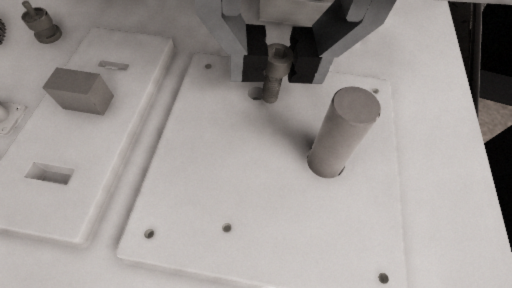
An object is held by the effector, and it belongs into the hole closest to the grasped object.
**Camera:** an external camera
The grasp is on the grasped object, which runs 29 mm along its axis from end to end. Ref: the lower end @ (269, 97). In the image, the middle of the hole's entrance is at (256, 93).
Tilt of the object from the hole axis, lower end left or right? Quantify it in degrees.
left, 4°
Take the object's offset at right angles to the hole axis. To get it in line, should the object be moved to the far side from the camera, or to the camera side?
To the far side from the camera, 4.6 mm.
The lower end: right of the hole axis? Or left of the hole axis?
right
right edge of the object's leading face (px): (277, 98)
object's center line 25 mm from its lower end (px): (277, 59)
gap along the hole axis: 0.29 cm
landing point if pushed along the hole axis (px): (269, 101)
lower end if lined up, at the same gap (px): (256, 89)
